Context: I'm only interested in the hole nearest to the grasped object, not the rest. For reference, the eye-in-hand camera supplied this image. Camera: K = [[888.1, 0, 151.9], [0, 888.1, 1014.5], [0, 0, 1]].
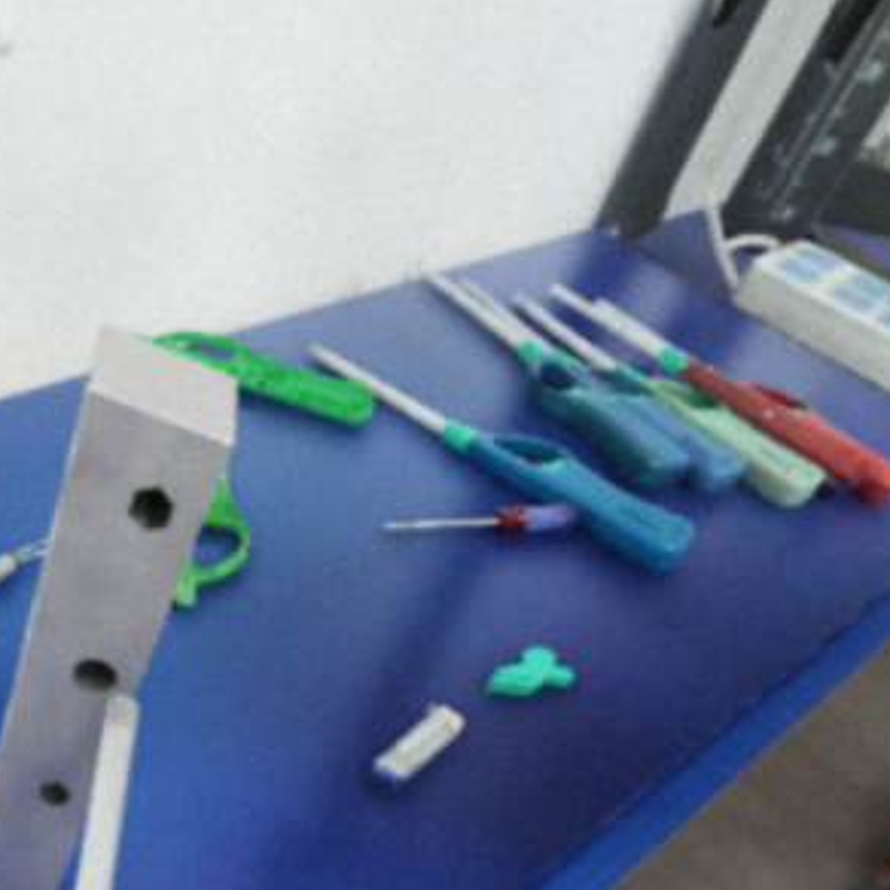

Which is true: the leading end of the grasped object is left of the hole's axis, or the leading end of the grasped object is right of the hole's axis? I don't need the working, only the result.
right
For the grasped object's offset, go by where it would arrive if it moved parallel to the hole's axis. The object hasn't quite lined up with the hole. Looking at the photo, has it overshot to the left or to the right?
It has overshot to the right.
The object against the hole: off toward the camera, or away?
toward the camera
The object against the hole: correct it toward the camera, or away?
away
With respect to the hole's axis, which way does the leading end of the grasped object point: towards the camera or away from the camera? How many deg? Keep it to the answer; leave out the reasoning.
towards, 5.2°
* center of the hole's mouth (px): [95, 675]
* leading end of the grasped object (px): [124, 703]
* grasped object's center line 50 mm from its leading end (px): [102, 866]
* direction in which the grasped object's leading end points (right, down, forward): [0.09, -0.91, 0.42]
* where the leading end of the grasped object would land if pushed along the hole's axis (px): [128, 668]
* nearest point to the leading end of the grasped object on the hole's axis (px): [90, 710]
